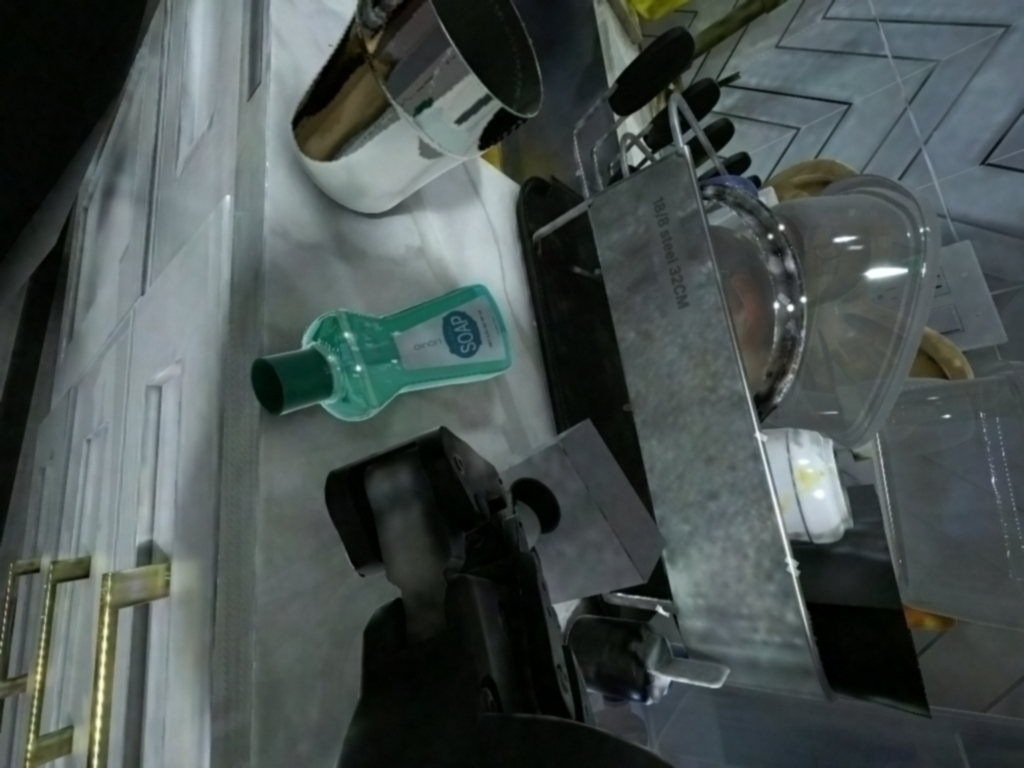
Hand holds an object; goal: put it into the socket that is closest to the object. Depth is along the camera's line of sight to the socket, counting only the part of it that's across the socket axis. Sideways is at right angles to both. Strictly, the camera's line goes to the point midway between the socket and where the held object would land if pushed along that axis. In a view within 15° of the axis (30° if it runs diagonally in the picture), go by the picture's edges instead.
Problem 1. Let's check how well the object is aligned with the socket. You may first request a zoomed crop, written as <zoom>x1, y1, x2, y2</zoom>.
<zoom>470, 460, 590, 580</zoom>
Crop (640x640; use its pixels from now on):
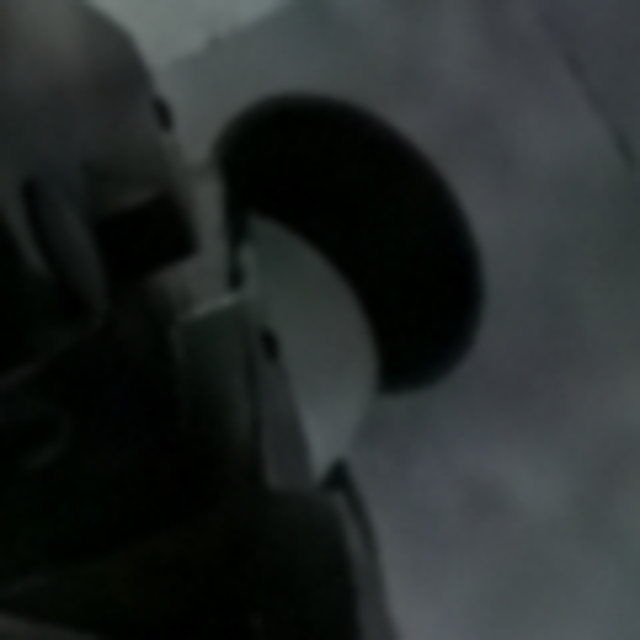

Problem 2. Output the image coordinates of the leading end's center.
(252, 331)

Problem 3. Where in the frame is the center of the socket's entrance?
(338, 244)

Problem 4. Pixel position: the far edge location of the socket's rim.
(260, 316)

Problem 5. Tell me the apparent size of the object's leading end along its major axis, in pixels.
282 px

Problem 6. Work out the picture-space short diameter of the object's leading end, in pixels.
201 px

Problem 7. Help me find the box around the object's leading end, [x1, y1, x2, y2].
[132, 207, 378, 452]

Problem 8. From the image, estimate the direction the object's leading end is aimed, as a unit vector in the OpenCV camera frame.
[0.46, -0.29, 0.84]

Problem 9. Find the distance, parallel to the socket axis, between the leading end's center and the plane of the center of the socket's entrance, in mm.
3 mm

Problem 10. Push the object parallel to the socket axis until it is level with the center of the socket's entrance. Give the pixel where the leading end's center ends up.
(273, 311)

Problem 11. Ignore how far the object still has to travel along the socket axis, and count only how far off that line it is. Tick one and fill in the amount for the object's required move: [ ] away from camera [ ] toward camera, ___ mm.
Toward camera, 11 mm

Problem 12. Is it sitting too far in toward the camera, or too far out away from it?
Too far out away from it

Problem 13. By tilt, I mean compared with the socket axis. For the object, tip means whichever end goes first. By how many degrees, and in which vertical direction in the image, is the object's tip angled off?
5.9° up

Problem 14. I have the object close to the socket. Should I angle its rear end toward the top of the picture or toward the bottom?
Top
